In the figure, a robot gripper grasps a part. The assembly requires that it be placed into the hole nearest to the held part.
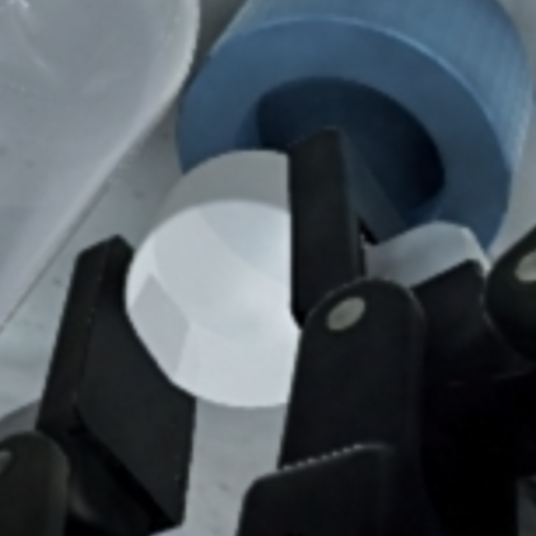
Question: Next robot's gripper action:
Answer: Tilt the part's back end 4.8° left and 18.1° away from the camera, pivoting on its leading end. Shift the part 4.9 mm right and 10.9 mm toward the camera. Then slide it straight in.

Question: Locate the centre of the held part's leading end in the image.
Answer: (258, 251)

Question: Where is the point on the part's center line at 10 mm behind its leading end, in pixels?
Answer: (249, 282)

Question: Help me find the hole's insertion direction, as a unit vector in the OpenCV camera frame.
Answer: [0.35, -0.44, 0.83]

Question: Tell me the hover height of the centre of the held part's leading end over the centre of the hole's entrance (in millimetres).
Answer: 9.4

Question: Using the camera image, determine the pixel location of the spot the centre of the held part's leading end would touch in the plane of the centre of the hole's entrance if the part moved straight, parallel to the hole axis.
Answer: (279, 211)

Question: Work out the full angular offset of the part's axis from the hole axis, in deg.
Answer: 18.7
